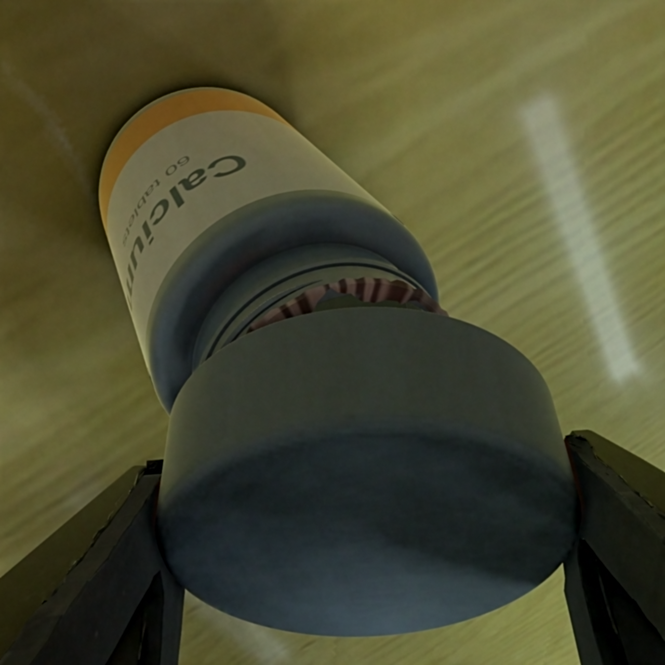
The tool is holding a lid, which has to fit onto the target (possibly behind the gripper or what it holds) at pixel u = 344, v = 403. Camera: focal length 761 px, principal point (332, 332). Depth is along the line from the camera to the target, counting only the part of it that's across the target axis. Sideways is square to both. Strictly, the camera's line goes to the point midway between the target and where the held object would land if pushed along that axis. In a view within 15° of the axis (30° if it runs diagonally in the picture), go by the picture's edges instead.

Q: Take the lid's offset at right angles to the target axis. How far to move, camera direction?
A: 2.6 mm away from the camera.

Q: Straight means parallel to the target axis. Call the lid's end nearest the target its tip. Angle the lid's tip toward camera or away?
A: away

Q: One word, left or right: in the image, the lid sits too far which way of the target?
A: left

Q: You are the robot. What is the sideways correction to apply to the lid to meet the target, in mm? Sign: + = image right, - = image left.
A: +1.0 mm

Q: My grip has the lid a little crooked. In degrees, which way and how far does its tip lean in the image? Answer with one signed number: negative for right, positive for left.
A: -23°
